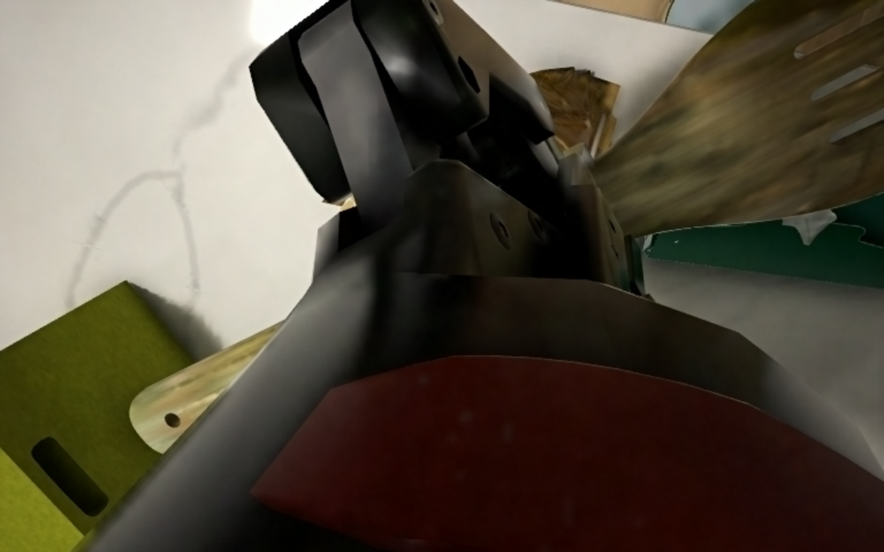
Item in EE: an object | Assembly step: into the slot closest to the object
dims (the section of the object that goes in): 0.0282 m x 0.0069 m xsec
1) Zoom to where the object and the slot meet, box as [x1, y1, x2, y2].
[10, 282, 280, 552]
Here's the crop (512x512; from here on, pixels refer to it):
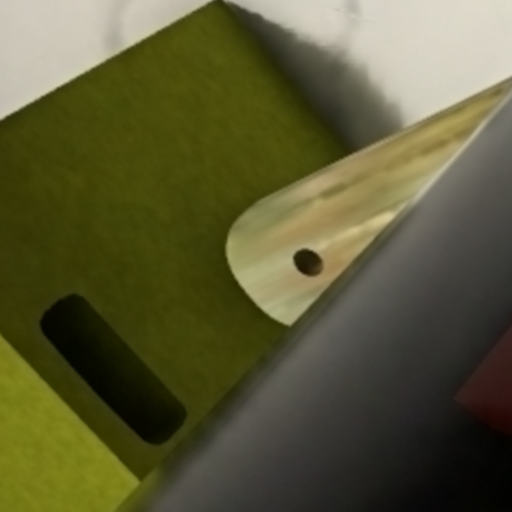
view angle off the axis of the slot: 39 degrees
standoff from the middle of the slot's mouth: 15.6 mm

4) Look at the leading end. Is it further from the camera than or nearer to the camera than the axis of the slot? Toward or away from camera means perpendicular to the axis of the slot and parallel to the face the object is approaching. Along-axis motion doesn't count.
further

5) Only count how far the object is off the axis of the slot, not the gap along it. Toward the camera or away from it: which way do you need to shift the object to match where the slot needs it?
Toward
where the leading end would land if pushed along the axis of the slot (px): [199, 318]
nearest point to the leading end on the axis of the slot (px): [169, 335]
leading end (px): [252, 285]
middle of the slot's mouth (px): [114, 370]
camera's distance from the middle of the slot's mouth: 26.7 cm

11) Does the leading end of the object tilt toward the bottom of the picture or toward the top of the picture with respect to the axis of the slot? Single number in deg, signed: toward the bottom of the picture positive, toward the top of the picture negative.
-5

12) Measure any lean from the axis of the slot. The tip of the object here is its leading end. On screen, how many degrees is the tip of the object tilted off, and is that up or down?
5°, up
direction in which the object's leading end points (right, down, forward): [-0.85, 0.43, 0.31]
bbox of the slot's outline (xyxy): [40, 295, 186, 443]
